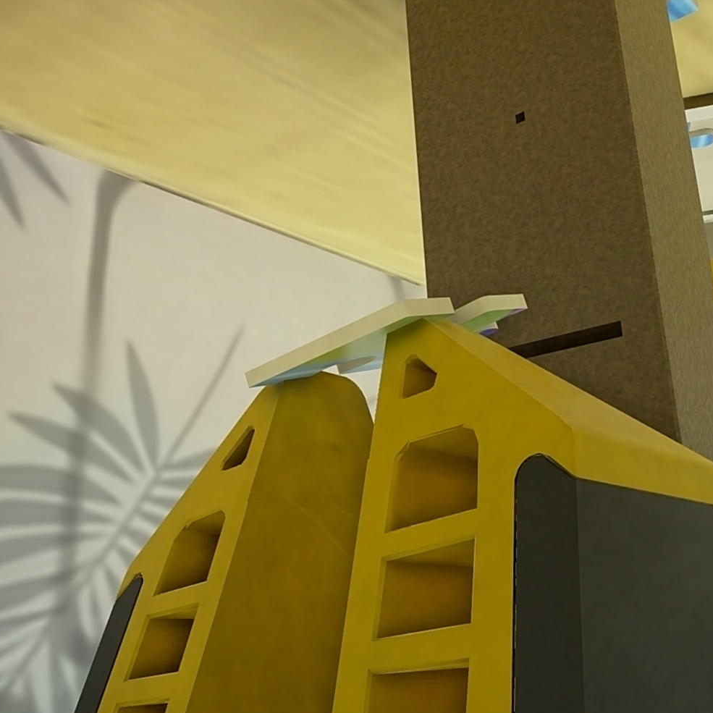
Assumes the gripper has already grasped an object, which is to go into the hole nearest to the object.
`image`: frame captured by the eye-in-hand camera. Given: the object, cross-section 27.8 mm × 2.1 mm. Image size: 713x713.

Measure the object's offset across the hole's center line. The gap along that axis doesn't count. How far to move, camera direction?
1.6 mm away from the camera.
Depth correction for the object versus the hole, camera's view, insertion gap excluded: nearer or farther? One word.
farther
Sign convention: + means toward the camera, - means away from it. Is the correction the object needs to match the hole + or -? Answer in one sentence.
The correction is -.
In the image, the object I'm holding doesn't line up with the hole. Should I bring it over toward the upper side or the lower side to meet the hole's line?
upper
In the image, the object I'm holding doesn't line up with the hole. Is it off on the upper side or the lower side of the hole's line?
lower
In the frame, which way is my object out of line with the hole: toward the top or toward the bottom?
bottom
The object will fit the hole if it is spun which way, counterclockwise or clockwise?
clockwise
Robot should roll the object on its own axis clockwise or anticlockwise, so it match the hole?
clockwise
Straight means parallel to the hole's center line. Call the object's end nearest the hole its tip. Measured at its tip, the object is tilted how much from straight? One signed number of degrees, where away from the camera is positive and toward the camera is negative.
+7°
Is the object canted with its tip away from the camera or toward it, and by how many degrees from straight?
Tip away from the camera, 7°
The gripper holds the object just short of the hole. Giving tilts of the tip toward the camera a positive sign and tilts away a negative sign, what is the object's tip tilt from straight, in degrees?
-7°
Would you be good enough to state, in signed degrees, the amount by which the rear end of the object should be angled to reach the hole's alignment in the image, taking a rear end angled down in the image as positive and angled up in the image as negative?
-12°
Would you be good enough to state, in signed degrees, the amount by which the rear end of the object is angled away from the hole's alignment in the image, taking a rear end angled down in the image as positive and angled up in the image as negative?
+12°
